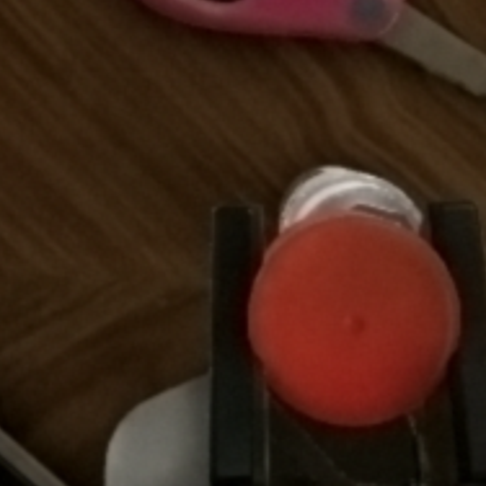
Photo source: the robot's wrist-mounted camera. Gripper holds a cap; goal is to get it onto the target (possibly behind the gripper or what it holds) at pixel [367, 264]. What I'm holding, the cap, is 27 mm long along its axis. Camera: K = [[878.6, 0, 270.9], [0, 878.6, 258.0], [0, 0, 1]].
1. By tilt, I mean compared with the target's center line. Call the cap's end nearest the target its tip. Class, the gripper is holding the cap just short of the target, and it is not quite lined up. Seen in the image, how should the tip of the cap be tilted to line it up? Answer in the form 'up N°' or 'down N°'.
up 3°
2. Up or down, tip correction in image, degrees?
Up 3°
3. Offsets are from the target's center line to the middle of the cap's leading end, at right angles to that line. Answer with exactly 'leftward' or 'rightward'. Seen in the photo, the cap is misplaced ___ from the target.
leftward
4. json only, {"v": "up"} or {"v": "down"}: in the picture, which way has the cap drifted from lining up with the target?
{"v": "down"}
